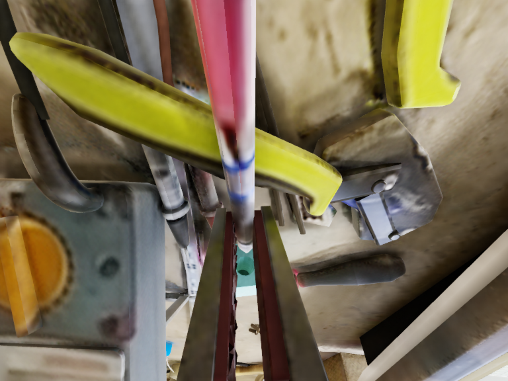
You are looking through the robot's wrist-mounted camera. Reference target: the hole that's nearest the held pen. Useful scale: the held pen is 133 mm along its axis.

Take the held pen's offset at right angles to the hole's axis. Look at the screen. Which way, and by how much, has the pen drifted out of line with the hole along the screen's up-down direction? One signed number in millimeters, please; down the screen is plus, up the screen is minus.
-5.5 mm

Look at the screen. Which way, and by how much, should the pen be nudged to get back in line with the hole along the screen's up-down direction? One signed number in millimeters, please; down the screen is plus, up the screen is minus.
+5.5 mm

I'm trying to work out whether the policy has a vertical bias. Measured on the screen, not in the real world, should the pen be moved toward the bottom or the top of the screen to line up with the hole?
Bottom

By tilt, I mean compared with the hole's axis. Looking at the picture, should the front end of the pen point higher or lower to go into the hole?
higher

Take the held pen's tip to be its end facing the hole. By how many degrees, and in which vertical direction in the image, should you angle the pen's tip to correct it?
2° up

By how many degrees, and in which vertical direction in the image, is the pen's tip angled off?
2° down

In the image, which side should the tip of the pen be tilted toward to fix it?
Left

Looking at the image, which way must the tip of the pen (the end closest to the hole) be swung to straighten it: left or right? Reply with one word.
left

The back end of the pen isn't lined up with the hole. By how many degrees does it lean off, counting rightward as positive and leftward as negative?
-5°
